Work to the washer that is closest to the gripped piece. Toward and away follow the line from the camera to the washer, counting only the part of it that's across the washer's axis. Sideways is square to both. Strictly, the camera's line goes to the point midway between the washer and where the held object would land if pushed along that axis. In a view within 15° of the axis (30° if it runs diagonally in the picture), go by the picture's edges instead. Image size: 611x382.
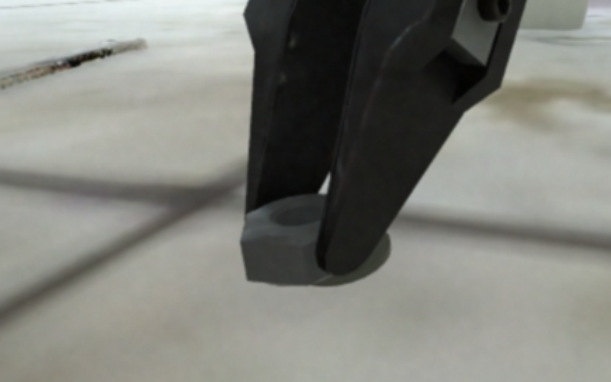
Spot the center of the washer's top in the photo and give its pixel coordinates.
(340, 245)
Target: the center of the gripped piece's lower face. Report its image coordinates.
(307, 259)
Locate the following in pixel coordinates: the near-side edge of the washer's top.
(347, 273)
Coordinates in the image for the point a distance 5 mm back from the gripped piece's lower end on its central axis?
(303, 230)
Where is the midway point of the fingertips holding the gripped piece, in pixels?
(296, 264)
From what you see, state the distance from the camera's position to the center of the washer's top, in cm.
8.3 cm
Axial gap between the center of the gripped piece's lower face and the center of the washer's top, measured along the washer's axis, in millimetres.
1.3 mm
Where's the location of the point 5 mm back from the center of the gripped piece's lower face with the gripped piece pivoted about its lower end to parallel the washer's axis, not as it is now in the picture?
(302, 232)
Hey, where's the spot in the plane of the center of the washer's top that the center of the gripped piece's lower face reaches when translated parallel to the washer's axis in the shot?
(308, 266)
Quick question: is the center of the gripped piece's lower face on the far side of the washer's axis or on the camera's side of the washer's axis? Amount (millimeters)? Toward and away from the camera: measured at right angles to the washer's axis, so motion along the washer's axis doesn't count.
3.8 mm to the camera's side
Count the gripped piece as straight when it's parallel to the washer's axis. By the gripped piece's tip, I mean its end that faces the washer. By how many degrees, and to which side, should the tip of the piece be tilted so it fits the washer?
2° to the right
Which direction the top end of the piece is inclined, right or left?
It is inclined to the right.
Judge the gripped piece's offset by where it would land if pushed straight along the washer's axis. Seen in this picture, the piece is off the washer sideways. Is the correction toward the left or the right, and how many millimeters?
Toward the right, 5.0 mm
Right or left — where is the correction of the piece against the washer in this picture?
Right
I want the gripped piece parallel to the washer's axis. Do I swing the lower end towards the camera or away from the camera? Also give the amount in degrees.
3 degrees away
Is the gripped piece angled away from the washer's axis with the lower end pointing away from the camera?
No
